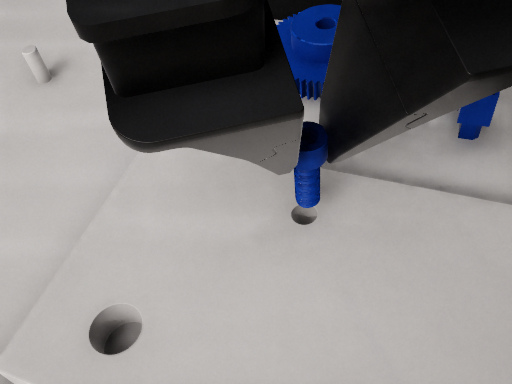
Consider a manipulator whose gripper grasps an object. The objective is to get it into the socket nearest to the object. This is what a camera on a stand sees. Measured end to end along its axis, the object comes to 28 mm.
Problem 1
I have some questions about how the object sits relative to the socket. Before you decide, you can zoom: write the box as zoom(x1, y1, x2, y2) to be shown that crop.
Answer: zoom(220, 140, 380, 300)
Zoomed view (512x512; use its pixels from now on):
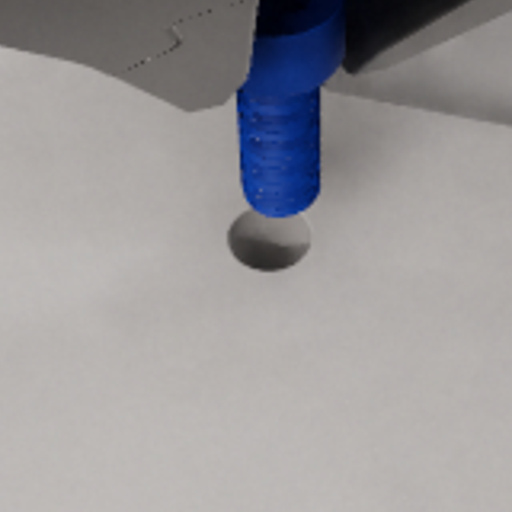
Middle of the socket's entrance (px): [269, 236]
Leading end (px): [280, 186]
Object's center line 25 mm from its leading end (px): [276, 12]
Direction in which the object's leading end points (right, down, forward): [0.09, 0.64, 0.77]
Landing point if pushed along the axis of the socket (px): [285, 266]
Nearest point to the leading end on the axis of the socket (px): [264, 155]
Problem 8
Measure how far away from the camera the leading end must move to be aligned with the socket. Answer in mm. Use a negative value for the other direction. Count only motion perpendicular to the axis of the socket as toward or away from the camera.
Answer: +4.2
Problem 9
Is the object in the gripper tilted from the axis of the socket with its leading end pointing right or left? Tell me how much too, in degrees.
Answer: Left, 1.1°
